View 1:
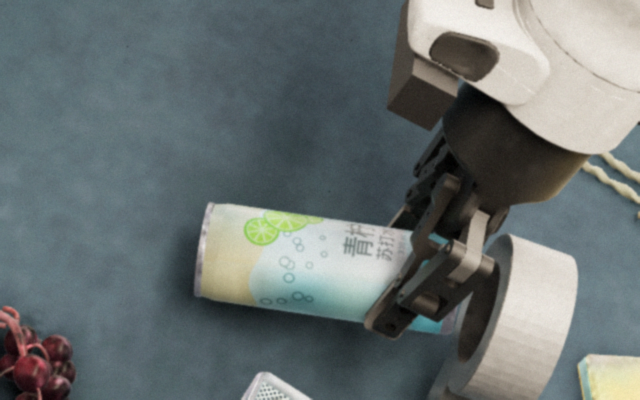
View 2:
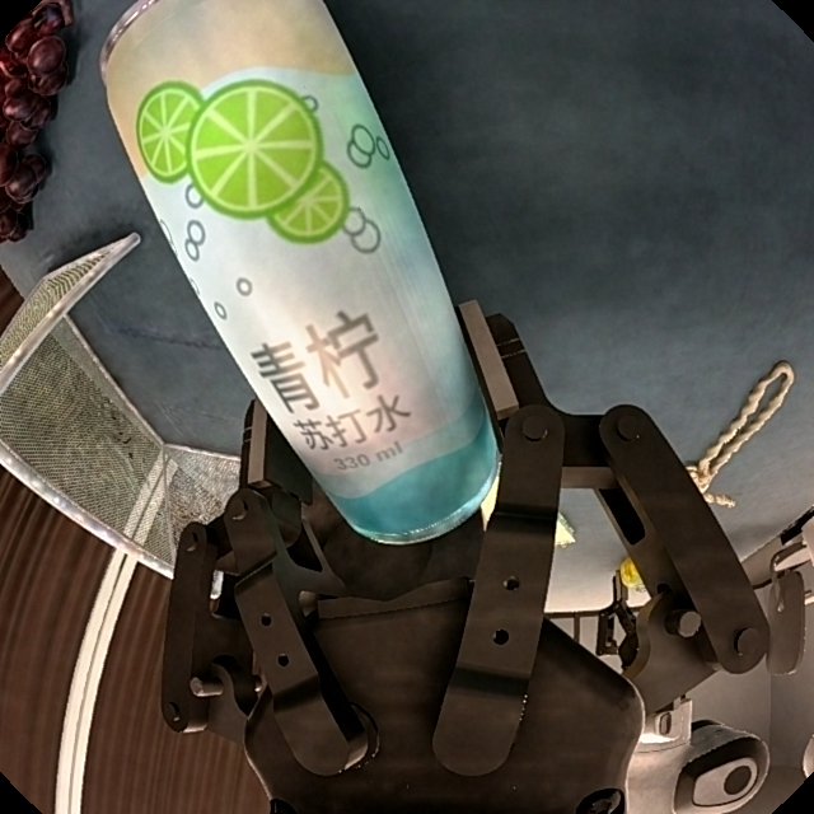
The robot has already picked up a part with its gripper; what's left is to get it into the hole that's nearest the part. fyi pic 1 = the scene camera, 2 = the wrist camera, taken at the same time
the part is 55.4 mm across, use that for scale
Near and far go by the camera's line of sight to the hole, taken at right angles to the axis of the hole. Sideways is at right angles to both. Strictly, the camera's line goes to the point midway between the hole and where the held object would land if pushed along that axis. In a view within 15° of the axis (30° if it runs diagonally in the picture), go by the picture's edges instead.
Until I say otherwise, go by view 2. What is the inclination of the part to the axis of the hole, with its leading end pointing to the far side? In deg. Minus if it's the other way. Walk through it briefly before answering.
Leading end at (418, 476)
50 mm back along its center line: (354, 347)
If it were straight, that would be at (353, 372)
The difference has a component of 24.3 px to the far side
At about 2.39 px/mm, that's 24.3 / 2.39 = 10.2 mm
Its rear end leans asin(10.2 / 50) = 12° that way, so its leading end points to the near side
Answer: -12
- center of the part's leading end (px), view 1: (457, 287)
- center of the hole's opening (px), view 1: (478, 312)
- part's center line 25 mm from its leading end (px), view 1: (413, 280)
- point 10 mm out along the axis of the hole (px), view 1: (461, 306)
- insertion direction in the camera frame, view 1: [0.94, 0.33, 0.12]
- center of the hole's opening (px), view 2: (352, 539)
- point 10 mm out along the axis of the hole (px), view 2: (339, 528)
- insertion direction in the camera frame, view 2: [0.33, 0.63, 0.70]
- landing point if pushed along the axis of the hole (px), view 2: (426, 489)
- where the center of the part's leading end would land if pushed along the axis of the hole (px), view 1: (472, 292)
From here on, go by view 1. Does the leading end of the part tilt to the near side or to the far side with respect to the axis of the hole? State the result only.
near side
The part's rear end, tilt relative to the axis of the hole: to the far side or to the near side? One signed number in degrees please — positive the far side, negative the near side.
8
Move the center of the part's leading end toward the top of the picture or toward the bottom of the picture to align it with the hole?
down
